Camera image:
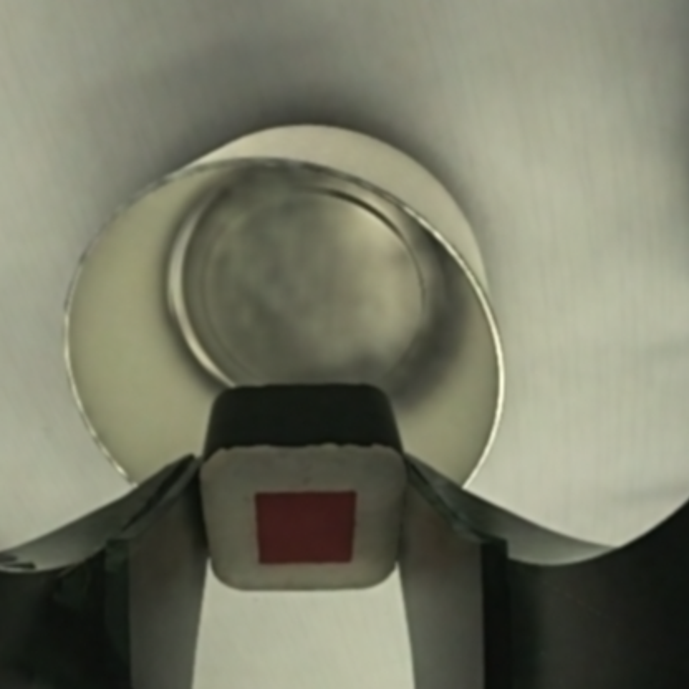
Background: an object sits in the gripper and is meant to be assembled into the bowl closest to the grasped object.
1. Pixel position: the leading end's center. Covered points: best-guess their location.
(301, 456)
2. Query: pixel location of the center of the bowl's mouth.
(267, 392)
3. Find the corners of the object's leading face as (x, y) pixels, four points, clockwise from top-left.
(206, 382), (395, 379), (381, 519), (222, 522)
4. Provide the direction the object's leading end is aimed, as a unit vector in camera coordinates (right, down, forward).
[0.02, -0.56, 0.83]
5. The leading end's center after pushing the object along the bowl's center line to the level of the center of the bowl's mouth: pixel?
(308, 436)
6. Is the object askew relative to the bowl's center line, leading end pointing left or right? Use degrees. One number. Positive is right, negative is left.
-11.2
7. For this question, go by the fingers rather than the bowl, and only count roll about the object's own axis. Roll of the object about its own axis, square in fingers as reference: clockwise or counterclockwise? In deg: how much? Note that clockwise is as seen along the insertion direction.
clockwise, 1.3 deg
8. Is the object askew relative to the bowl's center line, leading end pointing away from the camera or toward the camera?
away
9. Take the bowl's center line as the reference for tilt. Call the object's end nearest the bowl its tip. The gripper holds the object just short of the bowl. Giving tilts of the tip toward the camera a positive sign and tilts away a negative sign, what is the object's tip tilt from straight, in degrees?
-4.1°
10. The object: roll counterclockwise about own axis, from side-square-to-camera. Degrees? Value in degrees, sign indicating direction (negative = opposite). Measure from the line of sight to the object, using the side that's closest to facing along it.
-1.3
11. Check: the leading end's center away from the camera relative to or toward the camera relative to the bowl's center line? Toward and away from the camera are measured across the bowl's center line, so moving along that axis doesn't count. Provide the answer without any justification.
away
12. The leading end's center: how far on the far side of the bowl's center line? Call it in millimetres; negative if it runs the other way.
8.2
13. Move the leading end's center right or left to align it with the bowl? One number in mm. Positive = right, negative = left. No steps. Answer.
-13.3
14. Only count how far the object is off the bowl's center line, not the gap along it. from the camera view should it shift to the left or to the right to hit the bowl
to the left
